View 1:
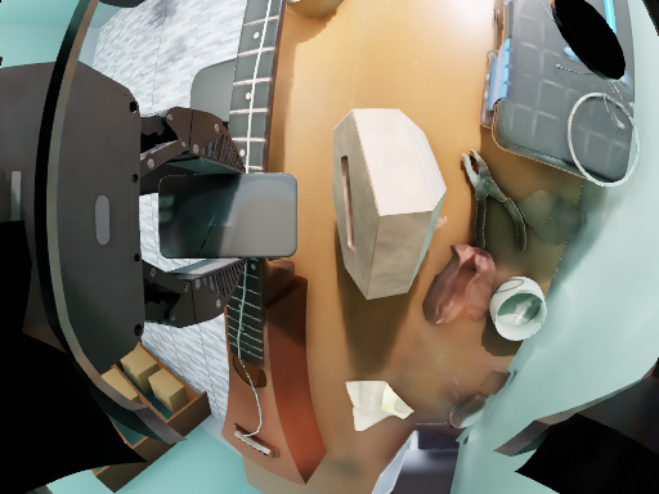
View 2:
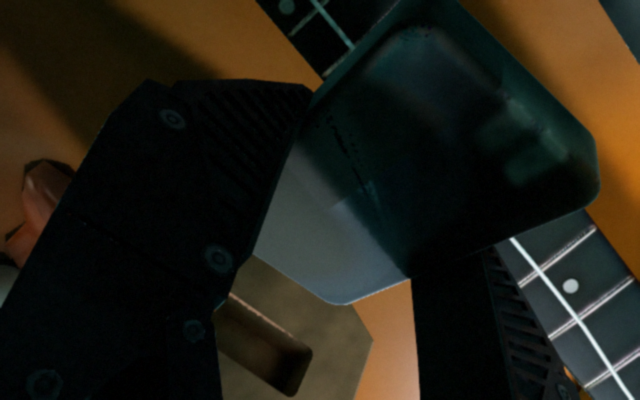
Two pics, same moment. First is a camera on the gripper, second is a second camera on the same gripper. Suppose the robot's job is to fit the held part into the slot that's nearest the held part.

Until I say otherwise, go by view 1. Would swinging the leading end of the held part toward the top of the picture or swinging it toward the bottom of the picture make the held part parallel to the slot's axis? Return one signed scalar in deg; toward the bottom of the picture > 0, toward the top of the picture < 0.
-7
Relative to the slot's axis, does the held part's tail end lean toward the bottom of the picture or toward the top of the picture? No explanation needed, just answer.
up
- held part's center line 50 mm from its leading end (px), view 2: [363, 195]
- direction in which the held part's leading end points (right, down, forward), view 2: [-0.55, 0.41, 0.73]
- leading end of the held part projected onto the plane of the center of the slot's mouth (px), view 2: [246, 287]
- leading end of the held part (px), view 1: [296, 215]
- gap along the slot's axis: 36 mm
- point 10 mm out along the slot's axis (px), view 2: [248, 321]
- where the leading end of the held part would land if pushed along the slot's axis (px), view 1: [343, 210]
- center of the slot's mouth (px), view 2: [239, 330]
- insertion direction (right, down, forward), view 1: [0.98, -0.12, 0.13]
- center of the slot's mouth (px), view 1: [348, 203]
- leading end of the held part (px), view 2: [281, 250]
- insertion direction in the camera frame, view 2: [-0.48, 0.52, 0.71]
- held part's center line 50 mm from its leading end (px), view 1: [229, 215]
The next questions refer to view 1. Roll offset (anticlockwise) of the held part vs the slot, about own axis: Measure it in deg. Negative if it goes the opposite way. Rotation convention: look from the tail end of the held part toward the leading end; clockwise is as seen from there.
+7
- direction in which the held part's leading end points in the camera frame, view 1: [0.98, -0.01, 0.21]
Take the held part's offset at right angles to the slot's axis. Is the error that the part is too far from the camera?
Yes
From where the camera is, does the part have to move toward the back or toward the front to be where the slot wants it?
front
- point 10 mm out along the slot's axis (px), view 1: [333, 204]
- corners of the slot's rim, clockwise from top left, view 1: [340, 157], [347, 154], [355, 253], [348, 245]
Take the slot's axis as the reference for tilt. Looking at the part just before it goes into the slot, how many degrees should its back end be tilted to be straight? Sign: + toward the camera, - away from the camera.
-4°
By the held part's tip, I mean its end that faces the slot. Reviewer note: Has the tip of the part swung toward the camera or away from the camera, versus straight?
The tip has swung 4° away from the camera.
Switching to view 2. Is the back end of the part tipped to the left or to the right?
right
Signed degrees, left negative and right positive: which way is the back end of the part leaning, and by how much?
+5°
